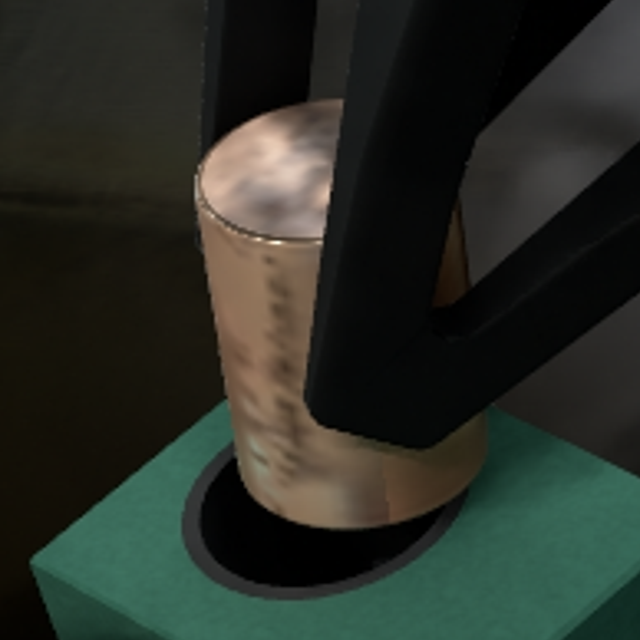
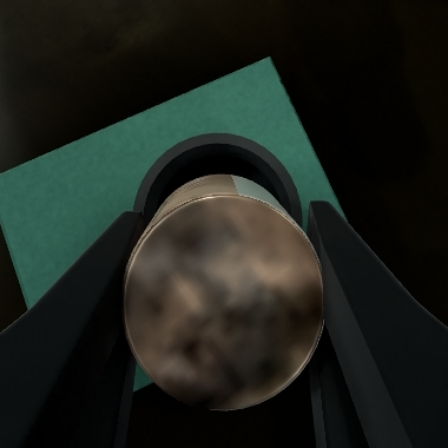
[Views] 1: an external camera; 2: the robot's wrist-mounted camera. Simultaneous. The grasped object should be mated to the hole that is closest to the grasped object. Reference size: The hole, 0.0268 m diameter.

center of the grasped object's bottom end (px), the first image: (364, 455)
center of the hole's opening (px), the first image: (325, 496)
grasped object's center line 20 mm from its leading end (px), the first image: (341, 297)
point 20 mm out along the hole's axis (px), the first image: (278, 351)
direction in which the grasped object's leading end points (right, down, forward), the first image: [0.12, 0.79, 0.61]
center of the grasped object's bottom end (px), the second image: (220, 250)
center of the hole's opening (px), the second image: (217, 218)
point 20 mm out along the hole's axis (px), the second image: (215, 216)
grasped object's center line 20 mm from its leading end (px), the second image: (222, 273)
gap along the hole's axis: 2.4 mm
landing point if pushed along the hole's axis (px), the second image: (221, 249)
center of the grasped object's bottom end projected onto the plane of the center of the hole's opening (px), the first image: (370, 473)
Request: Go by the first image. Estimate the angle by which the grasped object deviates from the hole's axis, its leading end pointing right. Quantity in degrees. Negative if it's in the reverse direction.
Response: -8
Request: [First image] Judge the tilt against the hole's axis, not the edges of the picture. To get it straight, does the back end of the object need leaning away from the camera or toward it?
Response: Toward the camera
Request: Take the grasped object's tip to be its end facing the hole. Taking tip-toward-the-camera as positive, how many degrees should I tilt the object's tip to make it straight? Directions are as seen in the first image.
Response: -3 degrees
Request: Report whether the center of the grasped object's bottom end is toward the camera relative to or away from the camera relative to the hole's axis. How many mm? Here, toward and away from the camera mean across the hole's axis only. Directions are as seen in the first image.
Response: 1.5 mm away
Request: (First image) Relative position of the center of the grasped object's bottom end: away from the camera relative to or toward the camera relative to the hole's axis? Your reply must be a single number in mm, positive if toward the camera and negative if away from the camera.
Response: -1.5
